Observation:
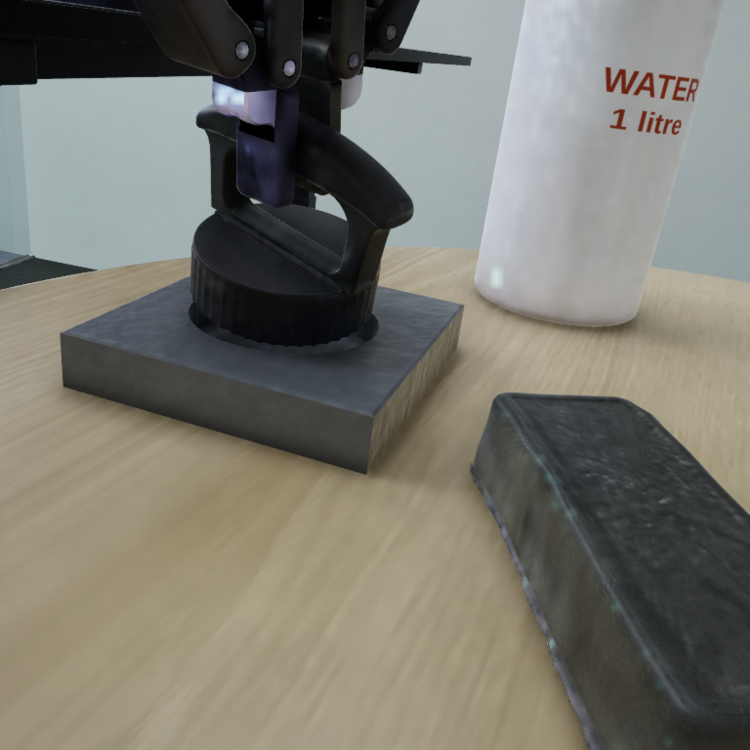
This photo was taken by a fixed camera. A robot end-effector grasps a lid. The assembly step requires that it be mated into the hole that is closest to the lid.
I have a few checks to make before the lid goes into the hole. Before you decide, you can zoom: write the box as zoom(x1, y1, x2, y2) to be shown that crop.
zoom(80, 0, 490, 410)
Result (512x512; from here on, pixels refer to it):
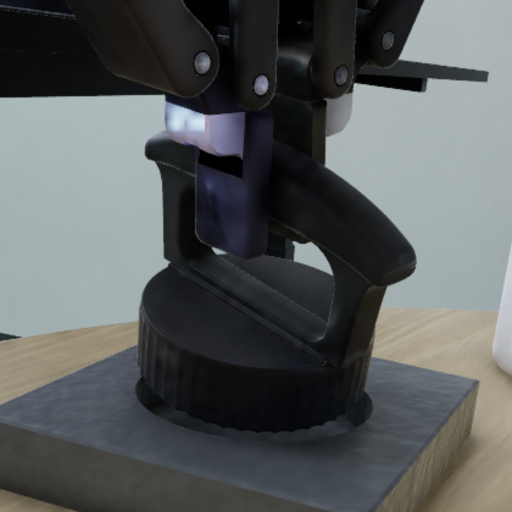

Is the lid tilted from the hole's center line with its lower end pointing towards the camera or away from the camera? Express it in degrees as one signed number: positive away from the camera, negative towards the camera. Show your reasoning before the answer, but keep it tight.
If it were straight, the lid would be seen about 71° from end-on
It's seen about 58° from end-on
Its rear end leans 71 - 58 = 13° towards the camera, so its lower end points away from the camera
So: 13

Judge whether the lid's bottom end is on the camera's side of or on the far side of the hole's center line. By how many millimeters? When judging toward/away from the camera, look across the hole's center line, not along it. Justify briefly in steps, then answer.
Lower end at (253, 366), hole at (256, 394)
Gap along the axis ≈ 9.1 mm
Pushed straight in, it lands at (251, 394)
Its miss has a component of 1.1 px towards the camera
Scale that way ≈ 1.14 px/mm
Offset = 1.1 / 1.14 = 1.0 mm
So: camera's side, 1.0 mm

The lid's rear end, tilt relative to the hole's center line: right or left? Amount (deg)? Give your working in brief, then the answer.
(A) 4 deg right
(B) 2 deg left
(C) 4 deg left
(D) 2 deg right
Lower end at (253, 366)
50 mm back along its center line: (269, 210)
If it were straight, that would be at (265, 198)
The difference has a component of 5.2 px right
At about 3.65 px/mm, that's 5.2 / 3.65 = 1.4 mm
Its rear end leans asin(1.4 / 50) = 2° that way, so its lower end points left
So: D

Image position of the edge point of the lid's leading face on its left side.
(137, 354)

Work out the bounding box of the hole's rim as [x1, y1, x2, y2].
[135, 356, 373, 441]

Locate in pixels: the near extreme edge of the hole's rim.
(253, 440)

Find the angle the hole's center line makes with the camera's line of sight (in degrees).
69 deg
